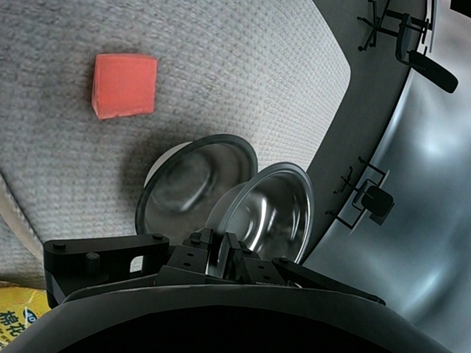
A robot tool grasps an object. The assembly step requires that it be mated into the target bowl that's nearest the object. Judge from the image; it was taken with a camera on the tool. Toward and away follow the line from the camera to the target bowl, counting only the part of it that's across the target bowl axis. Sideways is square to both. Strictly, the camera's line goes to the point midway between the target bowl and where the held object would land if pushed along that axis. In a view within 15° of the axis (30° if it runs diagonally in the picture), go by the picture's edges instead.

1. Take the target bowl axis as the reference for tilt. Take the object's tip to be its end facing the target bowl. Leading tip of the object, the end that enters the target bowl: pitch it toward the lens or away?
Toward the lens

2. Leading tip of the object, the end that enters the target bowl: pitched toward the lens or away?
Away

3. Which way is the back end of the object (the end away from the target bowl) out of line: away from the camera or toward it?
Toward it

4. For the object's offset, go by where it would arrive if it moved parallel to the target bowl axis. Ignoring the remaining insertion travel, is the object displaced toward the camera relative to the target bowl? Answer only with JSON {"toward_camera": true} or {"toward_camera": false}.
{"toward_camera": false}

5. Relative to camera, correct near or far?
Near

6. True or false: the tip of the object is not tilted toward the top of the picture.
True

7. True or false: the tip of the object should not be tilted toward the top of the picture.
False
